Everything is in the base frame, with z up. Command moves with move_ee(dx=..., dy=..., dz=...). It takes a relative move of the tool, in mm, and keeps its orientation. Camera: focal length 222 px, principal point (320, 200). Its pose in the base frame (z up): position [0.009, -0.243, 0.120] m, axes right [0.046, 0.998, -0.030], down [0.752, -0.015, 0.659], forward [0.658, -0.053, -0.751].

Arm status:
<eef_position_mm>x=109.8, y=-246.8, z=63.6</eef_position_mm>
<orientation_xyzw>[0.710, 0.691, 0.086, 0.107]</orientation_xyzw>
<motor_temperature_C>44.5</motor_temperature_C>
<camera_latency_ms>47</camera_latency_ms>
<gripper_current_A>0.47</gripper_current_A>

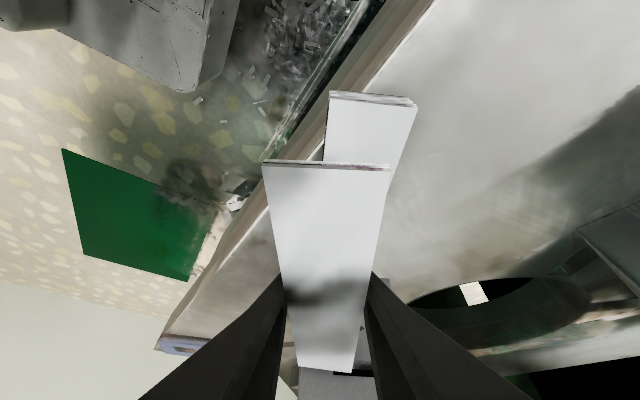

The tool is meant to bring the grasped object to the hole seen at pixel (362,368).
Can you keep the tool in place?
move_ee(dx=0.0, dy=0.0, dz=0.0)

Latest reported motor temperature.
44.5 C
